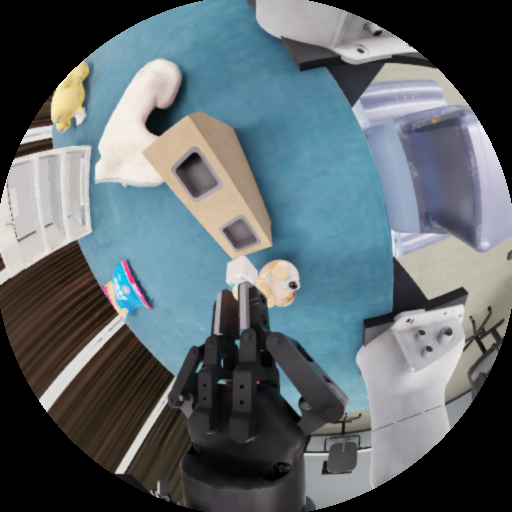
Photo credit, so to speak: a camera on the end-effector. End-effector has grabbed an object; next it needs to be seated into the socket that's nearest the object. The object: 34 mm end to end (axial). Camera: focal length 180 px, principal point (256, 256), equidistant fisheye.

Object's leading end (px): (242, 267)
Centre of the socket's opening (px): (239, 235)
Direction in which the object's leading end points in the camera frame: [-0.02, -0.75, 0.67]
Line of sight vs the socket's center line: 43°
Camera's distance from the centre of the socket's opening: 16.4 cm
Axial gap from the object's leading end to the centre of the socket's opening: 21.9 mm
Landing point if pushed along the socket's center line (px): (243, 249)
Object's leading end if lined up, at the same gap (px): (237, 253)

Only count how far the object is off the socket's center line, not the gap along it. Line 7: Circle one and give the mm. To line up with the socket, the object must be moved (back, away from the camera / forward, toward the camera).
Forward, toward the camera, 18.6 mm
